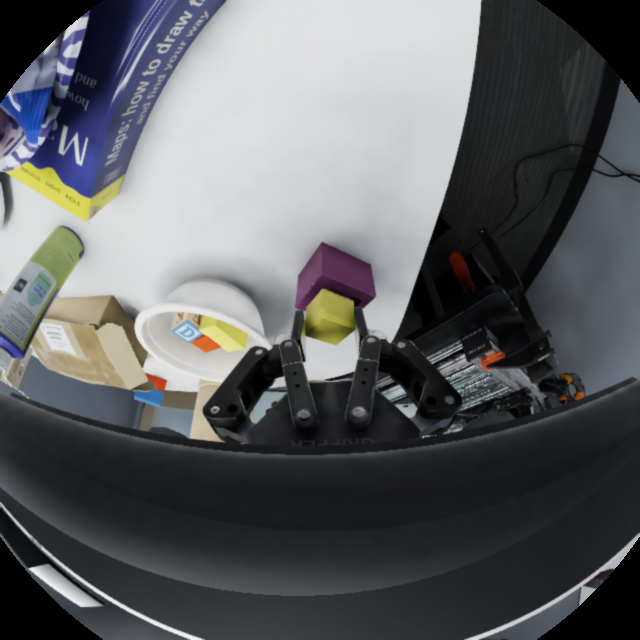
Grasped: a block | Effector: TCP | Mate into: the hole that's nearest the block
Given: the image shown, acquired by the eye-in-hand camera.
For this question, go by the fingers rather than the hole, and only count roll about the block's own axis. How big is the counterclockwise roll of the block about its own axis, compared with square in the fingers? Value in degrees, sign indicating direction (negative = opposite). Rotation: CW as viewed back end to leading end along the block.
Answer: -33.6

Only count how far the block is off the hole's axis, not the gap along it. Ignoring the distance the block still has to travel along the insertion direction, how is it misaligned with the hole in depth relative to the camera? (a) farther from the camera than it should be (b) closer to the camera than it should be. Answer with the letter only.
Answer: b

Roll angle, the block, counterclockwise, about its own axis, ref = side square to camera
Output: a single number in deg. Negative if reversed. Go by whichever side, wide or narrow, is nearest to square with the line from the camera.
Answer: -31.3
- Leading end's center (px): (329, 303)
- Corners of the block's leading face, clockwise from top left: (322, 287), (354, 300), (335, 318), (305, 307)
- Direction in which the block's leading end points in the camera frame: [0.02, -0.81, 0.58]
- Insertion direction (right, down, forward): [0.01, -0.81, 0.59]
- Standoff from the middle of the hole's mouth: 7.3 mm
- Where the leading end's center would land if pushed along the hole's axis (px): (329, 296)
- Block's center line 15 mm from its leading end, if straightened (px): (329, 318)
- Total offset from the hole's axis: 12.3 mm
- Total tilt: 0.8 degrees
